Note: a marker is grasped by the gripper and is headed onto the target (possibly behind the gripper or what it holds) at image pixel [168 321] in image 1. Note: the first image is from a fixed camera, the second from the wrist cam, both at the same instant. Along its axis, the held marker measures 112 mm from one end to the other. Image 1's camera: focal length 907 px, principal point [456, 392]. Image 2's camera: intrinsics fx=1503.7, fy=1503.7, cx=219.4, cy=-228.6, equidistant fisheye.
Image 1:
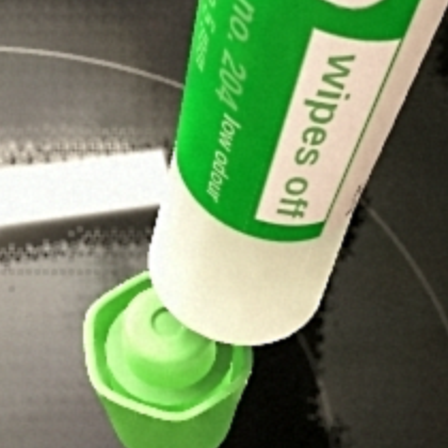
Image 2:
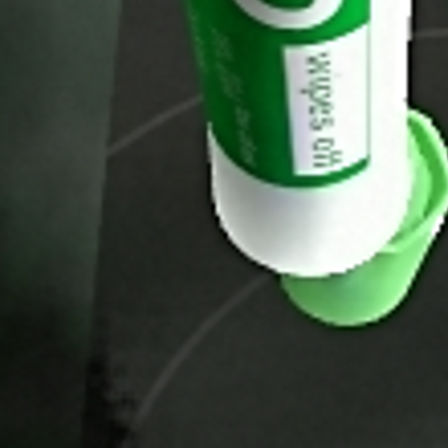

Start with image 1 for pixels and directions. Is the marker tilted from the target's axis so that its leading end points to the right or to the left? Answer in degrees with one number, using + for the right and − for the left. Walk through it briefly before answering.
Leading end at [238, 270]
30 mm back along its center line: [297, 78]
If it were straight, that would be at [256, 88]
The difference has a component of 42.1 px to the right
At about 12.47 px/mm, that's 42.1 / 12.47 = 3.4 mm
Its rear end leans asin(3.4 / 30) = 7° that way, so its leading end points to the left
Answer: -7

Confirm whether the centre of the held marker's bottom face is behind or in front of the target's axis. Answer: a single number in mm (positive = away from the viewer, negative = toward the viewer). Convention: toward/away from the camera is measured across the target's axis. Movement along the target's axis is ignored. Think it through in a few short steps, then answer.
Image 1: leading end at [238, 270], target at [168, 321]
Image 2: leading end at [311, 186], target at [371, 147]
Let g be the gap along the axis, d the offset away from image 1's camera, and s the offset to the right in image 1
s ≈ 7.2 mm
In image 1 it looks 5.5 mm out along the axis: 0.44 g + 0.9 d - 0.07 s = 5.5
In image 2 it looks -5.0 mm out along the axis: 0.51 g - 0.81 d - 0.3 s = -5.0
Solving: g = 2.8 mm, d = 5.3 mm
Answer: 5.3

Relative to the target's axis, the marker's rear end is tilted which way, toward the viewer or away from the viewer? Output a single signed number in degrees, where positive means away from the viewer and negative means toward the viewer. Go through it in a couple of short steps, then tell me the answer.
Leading end at [238, 270]
30 mm back along its center line: [297, 78]
If it were straight, that would be at [256, 88]
The difference has a component of 16.6 px away from the viewer
At about 9.8 px/mm, that's 16.6 / 9.8 = 1.7 mm
Its rear end leans asin(1.7 / 30) = 3° that way, so its leading end points toward the viewer
Answer: 3
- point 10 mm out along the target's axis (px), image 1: [166, 277]
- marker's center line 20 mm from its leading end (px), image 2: [304, 91]
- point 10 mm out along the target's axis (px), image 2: [382, 95]
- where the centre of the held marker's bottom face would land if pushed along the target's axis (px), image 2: [309, 200]
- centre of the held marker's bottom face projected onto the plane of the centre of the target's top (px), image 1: [237, 282]
